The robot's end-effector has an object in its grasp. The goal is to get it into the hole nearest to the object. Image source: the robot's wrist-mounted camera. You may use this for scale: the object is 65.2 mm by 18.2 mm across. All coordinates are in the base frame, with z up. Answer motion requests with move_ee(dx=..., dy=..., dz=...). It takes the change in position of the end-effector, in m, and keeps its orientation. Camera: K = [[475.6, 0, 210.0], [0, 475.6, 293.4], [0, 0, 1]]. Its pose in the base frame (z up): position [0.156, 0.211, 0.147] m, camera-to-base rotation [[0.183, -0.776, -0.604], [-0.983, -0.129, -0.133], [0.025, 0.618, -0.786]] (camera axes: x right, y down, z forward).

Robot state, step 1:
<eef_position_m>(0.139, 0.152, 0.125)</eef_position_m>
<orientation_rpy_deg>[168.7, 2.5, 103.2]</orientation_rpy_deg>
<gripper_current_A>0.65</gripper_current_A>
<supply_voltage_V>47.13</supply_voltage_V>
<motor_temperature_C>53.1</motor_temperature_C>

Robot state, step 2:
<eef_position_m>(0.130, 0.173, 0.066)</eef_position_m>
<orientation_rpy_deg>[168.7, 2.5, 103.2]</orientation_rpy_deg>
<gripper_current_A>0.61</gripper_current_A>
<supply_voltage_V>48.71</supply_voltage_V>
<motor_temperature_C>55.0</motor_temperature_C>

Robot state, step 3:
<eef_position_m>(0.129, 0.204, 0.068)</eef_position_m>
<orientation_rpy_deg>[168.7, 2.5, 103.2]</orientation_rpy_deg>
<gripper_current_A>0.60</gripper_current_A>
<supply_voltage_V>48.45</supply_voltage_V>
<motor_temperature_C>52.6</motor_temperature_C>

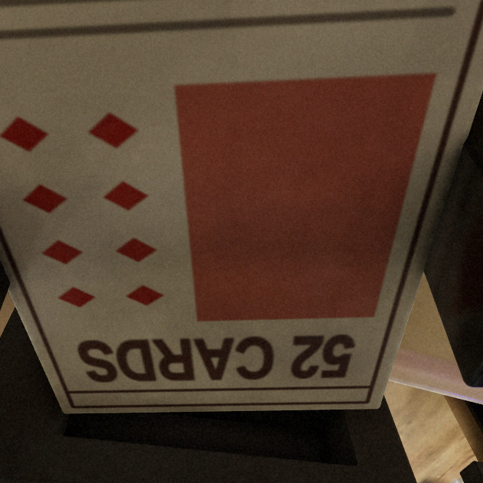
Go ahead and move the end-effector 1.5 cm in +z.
move_ee(dx=0.000, dy=0.000, dz=0.015)
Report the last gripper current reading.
0.60 A
